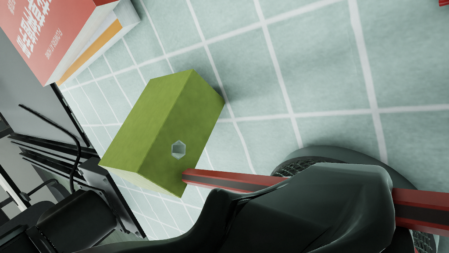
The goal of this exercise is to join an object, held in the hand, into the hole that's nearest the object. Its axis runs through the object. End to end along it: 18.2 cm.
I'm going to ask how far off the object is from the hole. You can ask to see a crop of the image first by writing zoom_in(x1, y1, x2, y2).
zoom_in(140, 110, 260, 230)
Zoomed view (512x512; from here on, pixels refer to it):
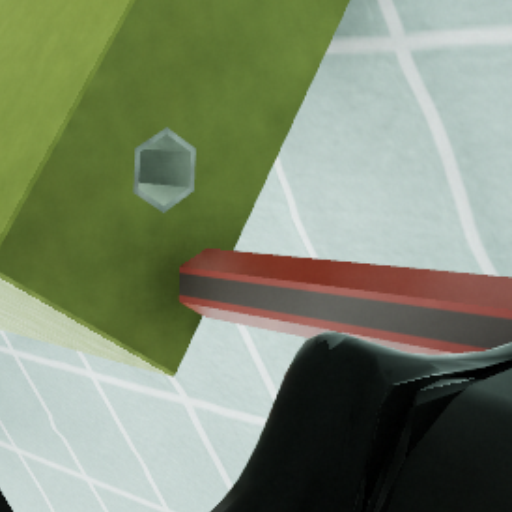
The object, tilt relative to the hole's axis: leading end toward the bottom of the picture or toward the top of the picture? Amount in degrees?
Down, 2°
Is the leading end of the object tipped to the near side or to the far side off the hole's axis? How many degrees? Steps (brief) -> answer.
If it were straight, the object would be seen about 39° from end-on
It's seen about 26° from end-on
Its rear end leans 39 - 26 = 13° to the near side, so its leading end points to the far side
=> Far side, 13°
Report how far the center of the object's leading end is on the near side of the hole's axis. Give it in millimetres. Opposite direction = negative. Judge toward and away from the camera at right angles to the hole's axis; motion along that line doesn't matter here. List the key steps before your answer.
Leading end at [206, 282], hole at [165, 170]
Gap along the axis ≈ 7.0 mm
Pushed straight in, it lands at [170, 276]
Its miss has a component of 21.1 px to the far side
Scale that way ≈ 6.75 px/mm
Offset = 21.1 / 6.75 = 3.1 mm
=> -3.1
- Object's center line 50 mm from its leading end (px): [471, 322]
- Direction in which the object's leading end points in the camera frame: [-0.54, 0.08, 0.84]
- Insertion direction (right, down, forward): [-0.70, 0.01, 0.71]
